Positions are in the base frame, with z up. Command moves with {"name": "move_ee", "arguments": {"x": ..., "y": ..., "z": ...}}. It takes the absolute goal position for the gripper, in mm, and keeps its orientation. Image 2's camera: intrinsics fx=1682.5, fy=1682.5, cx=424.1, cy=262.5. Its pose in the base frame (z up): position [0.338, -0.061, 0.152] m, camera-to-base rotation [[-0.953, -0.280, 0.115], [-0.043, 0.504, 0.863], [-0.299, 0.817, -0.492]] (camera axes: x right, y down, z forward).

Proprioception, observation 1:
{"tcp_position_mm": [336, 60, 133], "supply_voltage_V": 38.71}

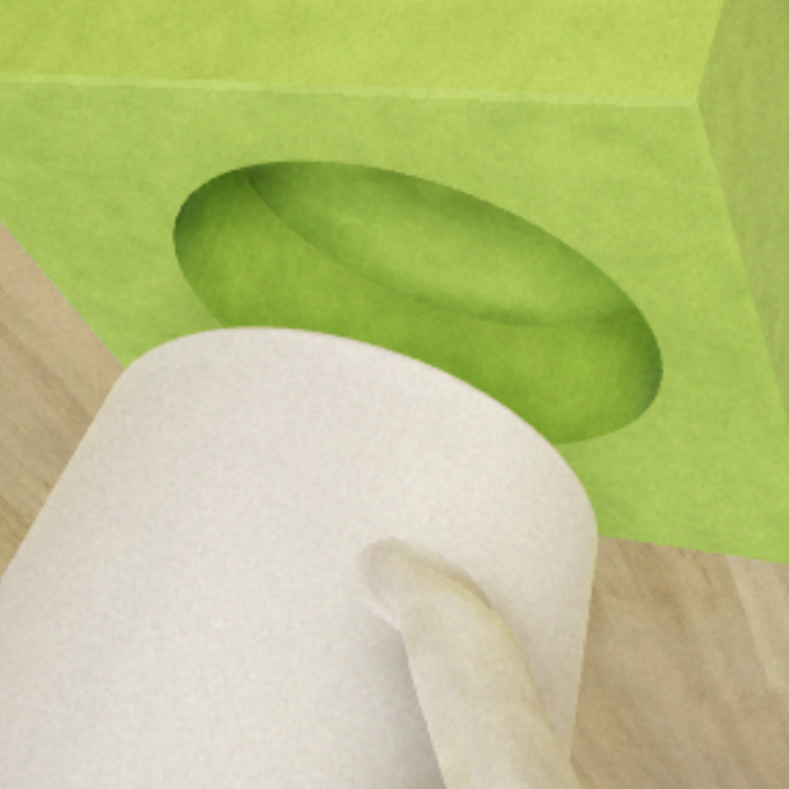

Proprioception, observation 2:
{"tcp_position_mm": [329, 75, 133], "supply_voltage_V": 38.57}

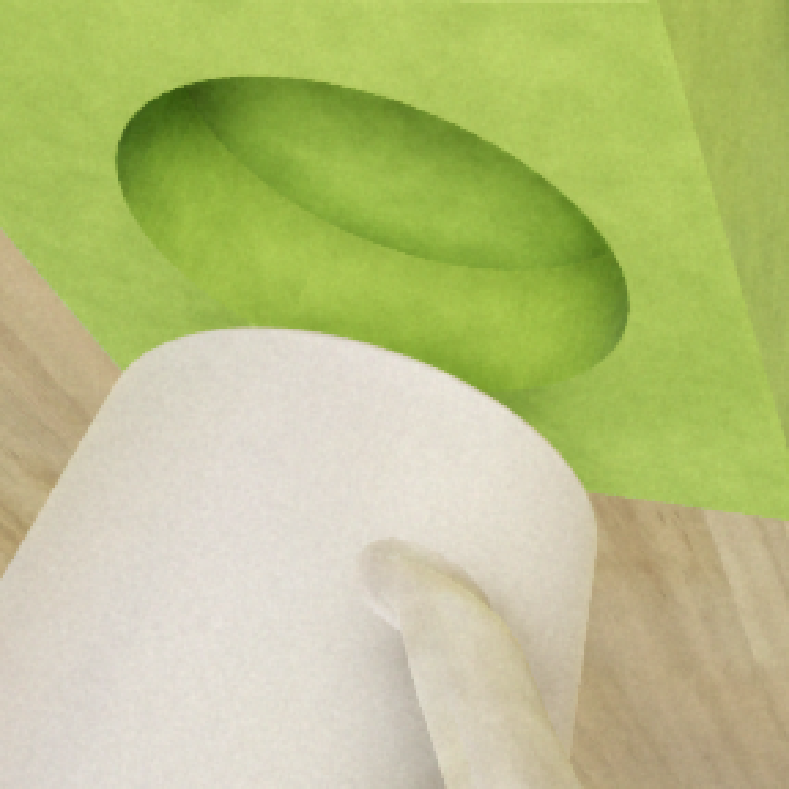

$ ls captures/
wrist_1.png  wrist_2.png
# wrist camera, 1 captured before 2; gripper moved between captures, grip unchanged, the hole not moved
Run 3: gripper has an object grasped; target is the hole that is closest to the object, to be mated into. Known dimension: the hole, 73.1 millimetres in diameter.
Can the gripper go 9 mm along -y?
{"name": "move_ee", "arguments": {"x": 329, "y": 66, "z": 133}}
